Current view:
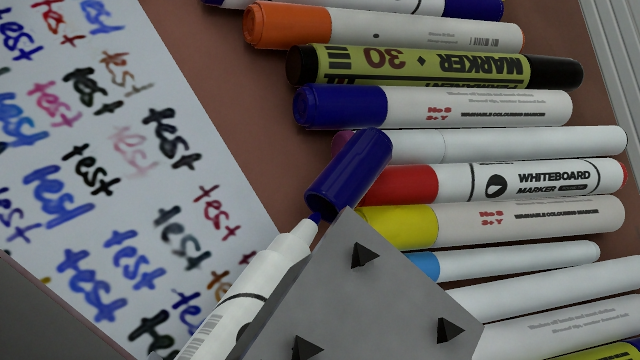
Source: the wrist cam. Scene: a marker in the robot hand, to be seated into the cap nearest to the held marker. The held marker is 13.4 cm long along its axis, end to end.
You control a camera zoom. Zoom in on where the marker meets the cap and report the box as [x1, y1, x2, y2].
[220, 150, 350, 280]
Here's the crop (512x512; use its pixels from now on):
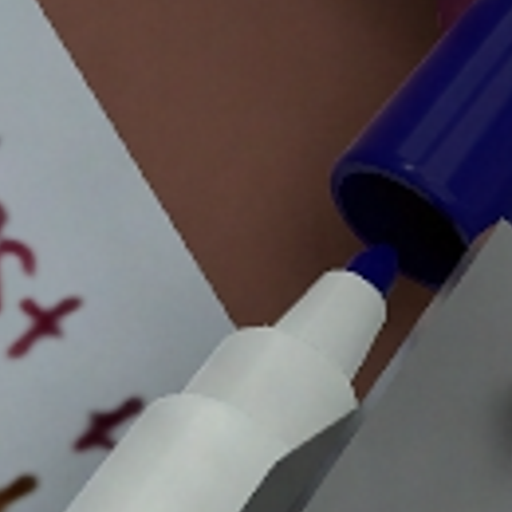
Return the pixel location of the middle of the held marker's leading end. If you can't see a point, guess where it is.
[391, 247]
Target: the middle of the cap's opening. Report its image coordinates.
[405, 229]
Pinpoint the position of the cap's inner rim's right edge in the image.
[468, 281]
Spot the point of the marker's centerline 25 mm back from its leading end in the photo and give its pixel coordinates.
[241, 451]
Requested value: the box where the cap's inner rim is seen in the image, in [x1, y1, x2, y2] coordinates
[339, 171, 472, 286]
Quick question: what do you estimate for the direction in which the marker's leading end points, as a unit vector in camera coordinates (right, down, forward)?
[0.46, -0.60, 0.66]
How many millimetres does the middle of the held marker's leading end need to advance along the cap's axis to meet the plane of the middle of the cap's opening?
2.0 mm
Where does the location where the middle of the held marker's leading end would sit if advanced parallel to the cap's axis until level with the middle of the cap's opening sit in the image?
[404, 230]
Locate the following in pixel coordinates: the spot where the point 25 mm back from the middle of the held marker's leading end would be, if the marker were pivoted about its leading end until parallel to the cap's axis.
[211, 469]
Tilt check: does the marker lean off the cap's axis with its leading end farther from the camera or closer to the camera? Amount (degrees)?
farther, 14°
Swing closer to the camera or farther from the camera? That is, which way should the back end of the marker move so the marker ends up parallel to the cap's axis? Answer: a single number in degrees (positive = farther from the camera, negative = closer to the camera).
14
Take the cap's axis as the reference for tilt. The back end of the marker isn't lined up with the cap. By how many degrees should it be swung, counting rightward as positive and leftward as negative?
-2°
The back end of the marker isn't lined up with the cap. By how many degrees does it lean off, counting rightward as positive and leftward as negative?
+2°
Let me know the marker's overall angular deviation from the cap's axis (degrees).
14°
